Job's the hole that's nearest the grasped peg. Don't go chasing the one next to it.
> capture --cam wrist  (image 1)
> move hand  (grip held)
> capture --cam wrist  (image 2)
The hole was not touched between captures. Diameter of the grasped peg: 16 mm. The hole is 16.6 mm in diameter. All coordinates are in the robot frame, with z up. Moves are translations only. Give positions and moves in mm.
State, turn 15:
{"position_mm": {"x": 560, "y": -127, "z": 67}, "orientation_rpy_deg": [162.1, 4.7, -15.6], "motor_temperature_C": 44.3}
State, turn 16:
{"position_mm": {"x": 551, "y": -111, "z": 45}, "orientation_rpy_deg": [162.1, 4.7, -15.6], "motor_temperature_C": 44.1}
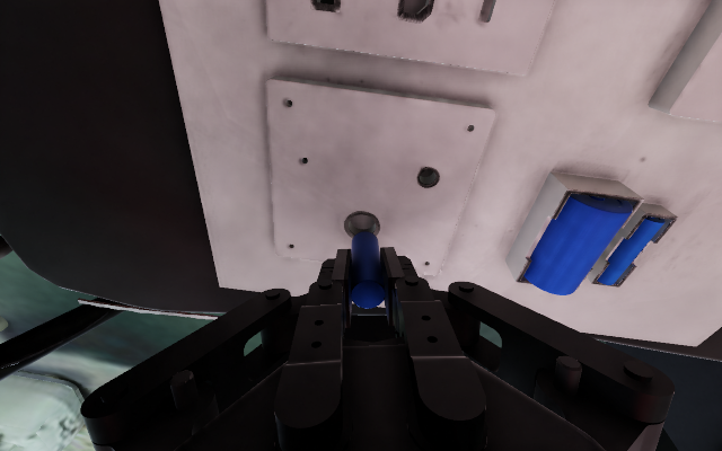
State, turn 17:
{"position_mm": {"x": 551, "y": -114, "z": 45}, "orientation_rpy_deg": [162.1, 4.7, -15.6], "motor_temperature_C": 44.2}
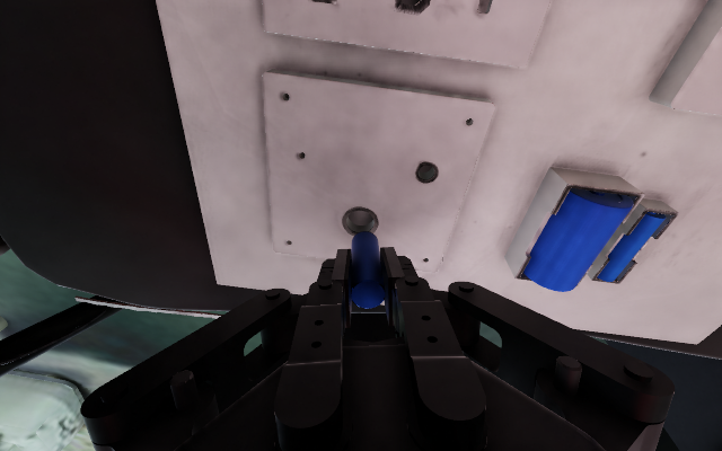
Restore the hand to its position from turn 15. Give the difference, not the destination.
{"x": 9, "y": -13, "z": 22}
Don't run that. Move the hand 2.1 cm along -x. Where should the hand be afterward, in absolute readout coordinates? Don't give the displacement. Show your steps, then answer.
Now at {"x": 551, "y": -114, "z": 45}
Move by {"x": -21, "y": 0, "z": 0}
x: 551 - 21 = 530
y: -114 + 0 = -114
z: 45 + 0 = 45
Final answer: {"x": 530, "y": -114, "z": 45}
